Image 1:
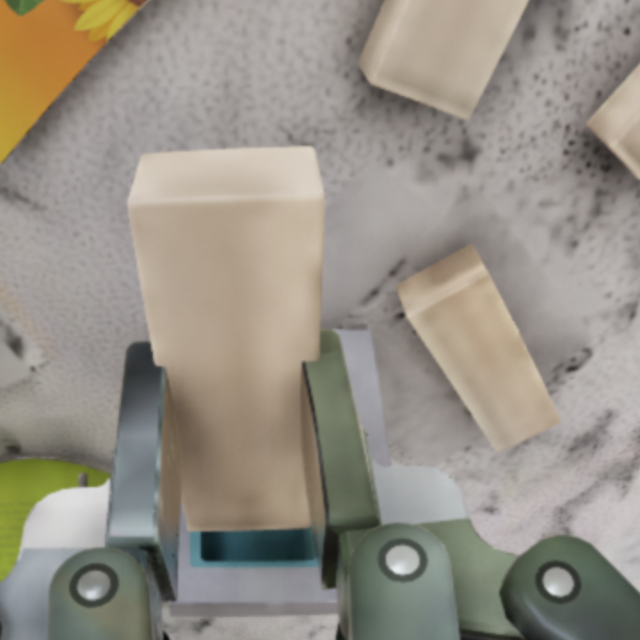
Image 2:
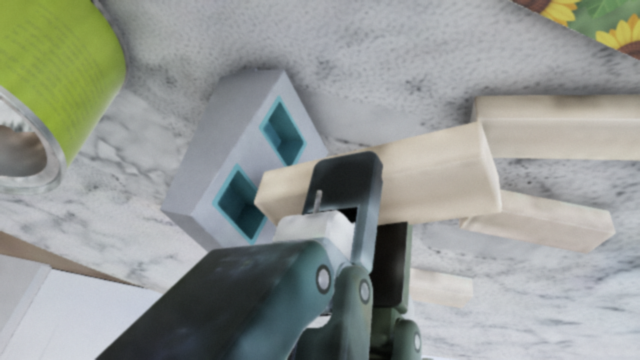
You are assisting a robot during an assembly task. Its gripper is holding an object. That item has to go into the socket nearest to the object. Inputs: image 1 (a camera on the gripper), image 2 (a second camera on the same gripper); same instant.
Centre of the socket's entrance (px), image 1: (258, 527)
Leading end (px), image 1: (248, 502)
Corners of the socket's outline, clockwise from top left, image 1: (200, 494), (311, 495), (316, 560), (201, 561)
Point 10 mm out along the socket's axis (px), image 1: (262, 513)
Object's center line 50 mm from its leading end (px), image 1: (235, 317)
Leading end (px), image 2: (276, 207)
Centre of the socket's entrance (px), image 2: (244, 206)
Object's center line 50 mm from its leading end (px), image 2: (406, 183)
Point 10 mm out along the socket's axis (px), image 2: (264, 209)
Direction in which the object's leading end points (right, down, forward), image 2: [-0.87, 0.18, 0.47]
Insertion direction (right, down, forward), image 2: [-0.85, -0.10, 0.52]
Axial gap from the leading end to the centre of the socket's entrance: 18.4 mm
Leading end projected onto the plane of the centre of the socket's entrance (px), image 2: (239, 201)
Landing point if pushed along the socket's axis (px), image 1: (241, 529)

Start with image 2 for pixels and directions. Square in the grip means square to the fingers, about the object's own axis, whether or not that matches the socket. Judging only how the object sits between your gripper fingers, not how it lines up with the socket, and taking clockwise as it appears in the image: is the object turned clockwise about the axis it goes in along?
Yes

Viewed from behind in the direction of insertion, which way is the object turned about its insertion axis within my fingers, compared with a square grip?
Clockwise

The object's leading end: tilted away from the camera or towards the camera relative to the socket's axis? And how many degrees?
0°

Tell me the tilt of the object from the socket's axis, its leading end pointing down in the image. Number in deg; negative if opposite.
16

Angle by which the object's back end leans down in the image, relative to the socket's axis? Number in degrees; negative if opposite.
-16

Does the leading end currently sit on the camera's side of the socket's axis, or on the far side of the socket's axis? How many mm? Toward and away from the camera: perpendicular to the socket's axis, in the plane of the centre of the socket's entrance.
Camera's side, 3.7 mm

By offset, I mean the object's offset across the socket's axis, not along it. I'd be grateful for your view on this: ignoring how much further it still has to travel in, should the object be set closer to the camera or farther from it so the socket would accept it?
farther

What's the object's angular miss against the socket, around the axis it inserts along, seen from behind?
2 degrees clockwise

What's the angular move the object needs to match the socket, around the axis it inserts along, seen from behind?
2 degrees counterclockwise

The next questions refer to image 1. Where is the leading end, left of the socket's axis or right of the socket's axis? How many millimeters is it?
Left, 3.7 mm

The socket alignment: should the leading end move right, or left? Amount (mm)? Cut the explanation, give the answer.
Right, 3.7 mm

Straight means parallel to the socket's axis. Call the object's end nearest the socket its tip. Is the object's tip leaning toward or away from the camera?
It's leaning toward the camera.

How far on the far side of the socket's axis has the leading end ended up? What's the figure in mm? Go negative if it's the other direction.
-1.7

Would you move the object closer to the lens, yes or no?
No
